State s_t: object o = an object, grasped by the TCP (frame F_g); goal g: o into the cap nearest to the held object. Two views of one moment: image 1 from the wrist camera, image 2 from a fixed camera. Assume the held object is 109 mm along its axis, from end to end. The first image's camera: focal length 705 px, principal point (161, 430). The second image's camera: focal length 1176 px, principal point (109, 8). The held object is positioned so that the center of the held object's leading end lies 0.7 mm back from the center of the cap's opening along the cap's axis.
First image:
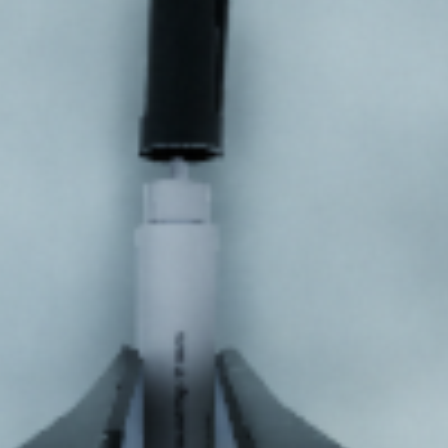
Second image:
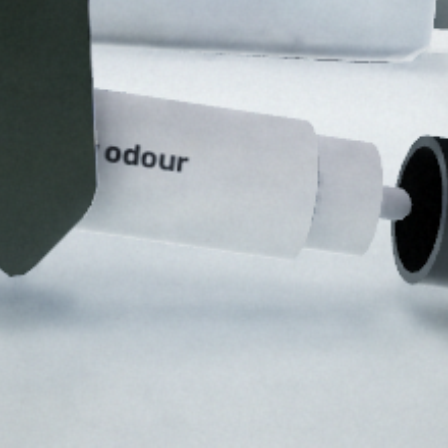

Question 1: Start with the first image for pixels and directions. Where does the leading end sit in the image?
(178, 158)
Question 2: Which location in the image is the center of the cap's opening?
(181, 154)
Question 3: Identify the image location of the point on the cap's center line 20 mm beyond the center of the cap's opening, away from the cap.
(180, 261)
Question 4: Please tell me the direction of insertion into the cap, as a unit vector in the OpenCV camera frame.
[0.01, -0.99, -0.14]
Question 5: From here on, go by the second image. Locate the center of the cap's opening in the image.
(417, 208)
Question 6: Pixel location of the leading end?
(410, 206)
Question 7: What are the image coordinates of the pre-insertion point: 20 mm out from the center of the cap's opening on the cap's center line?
(242, 182)
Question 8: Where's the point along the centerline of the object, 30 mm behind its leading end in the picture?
(147, 167)
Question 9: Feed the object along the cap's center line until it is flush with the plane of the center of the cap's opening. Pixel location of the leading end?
(416, 207)
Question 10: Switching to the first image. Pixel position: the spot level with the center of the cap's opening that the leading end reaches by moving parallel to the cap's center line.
(178, 154)
